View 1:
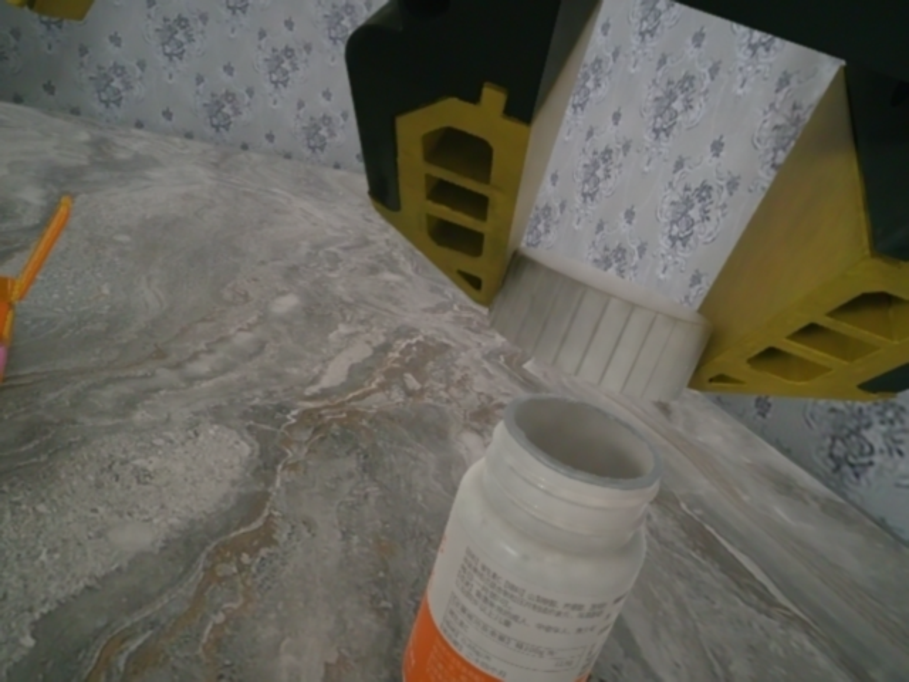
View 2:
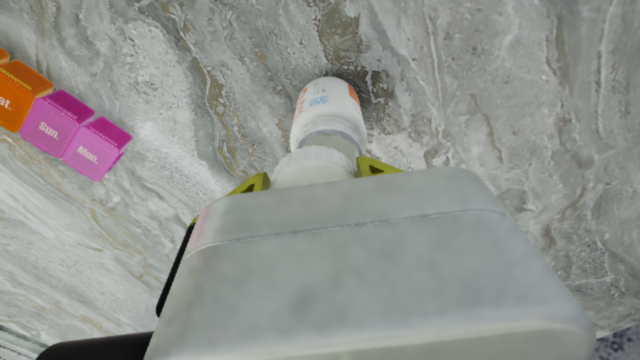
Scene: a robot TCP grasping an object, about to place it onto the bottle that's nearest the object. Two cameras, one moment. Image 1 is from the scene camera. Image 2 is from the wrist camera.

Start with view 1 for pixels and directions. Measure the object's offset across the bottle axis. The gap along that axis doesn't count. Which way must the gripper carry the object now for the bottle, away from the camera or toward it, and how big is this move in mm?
Away from the camera, 3.2 mm.
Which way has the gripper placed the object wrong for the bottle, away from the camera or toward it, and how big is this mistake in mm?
Toward the camera, 3.2 mm.
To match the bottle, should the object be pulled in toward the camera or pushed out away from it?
Pushed out
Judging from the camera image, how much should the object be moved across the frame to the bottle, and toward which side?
6.3 mm toward the right
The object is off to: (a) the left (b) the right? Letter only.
a
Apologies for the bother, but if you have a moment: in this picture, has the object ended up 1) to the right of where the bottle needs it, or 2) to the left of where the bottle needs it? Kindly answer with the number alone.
2
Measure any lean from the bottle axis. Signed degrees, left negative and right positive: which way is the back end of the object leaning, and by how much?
+2.5°
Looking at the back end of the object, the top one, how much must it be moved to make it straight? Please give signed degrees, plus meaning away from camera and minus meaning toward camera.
-7.1°
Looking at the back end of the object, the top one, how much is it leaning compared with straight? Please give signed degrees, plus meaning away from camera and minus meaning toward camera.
+7.1°
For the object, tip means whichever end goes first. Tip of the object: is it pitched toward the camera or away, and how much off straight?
Toward, 7.1°
